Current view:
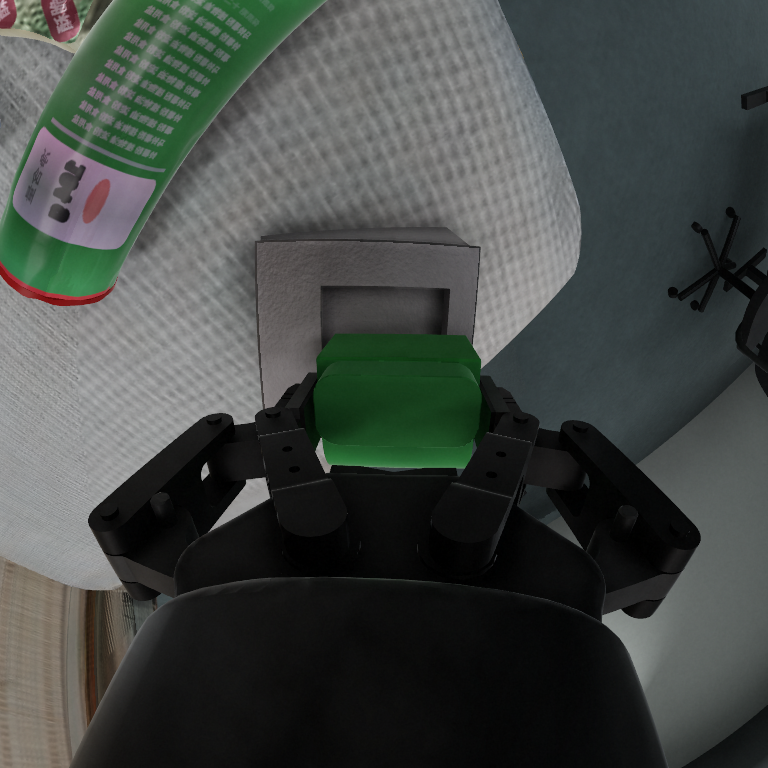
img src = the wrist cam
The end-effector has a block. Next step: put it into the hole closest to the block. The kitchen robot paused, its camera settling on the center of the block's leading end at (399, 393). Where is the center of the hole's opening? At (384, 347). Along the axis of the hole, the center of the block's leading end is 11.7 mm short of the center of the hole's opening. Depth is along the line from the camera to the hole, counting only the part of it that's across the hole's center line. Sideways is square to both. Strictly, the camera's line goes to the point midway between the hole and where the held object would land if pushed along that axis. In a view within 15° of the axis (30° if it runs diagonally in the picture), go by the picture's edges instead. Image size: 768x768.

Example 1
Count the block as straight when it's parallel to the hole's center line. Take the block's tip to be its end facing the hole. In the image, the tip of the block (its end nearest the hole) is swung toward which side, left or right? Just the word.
right

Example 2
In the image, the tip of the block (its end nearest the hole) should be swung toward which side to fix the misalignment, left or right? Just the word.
left

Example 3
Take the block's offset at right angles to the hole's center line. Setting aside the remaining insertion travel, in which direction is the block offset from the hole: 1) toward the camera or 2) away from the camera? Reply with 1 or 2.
2

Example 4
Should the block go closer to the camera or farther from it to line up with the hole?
Closer

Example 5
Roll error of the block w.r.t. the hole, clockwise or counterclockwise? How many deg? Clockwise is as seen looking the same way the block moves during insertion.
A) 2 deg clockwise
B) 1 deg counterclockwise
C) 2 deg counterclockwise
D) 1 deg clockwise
C
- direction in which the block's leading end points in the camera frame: [0.06, -0.35, 0.93]
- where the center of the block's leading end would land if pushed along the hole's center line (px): (396, 384)
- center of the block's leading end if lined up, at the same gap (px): (387, 353)
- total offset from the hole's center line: 21 mm
